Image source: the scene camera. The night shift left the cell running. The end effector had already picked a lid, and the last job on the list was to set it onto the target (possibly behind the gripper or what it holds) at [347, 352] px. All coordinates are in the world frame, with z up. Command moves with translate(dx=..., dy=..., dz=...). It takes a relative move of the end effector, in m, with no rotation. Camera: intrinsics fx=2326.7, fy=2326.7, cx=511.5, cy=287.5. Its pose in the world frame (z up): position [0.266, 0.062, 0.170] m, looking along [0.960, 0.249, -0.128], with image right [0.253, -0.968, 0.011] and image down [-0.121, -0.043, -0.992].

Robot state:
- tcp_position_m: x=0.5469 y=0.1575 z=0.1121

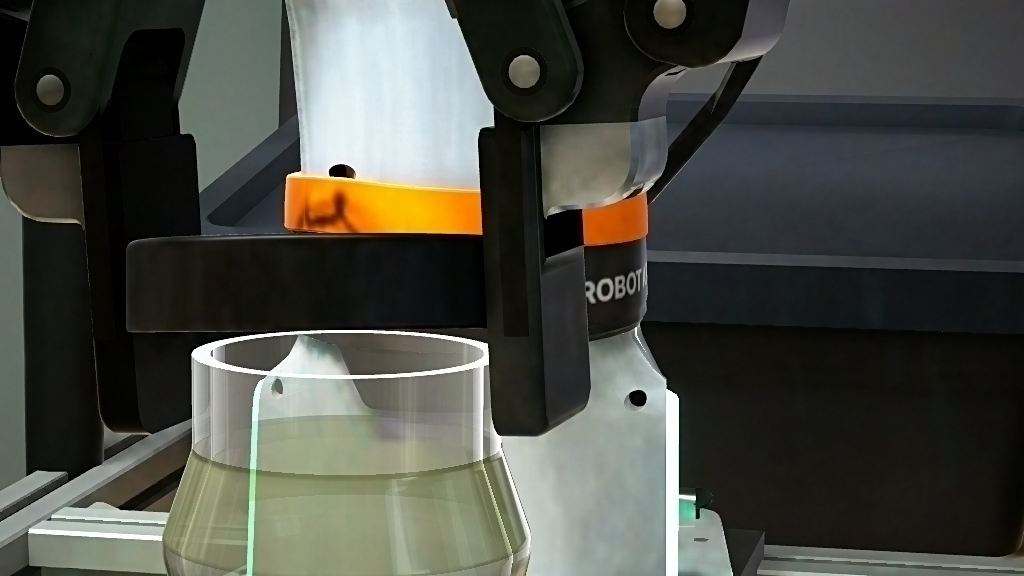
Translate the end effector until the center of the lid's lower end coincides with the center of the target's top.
translate(dx=0.0067, dy=-0.0007, dz=-0.0039)

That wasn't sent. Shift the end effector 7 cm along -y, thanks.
translate(dx=0.0000, dy=-0.0700, dz=0.0000)
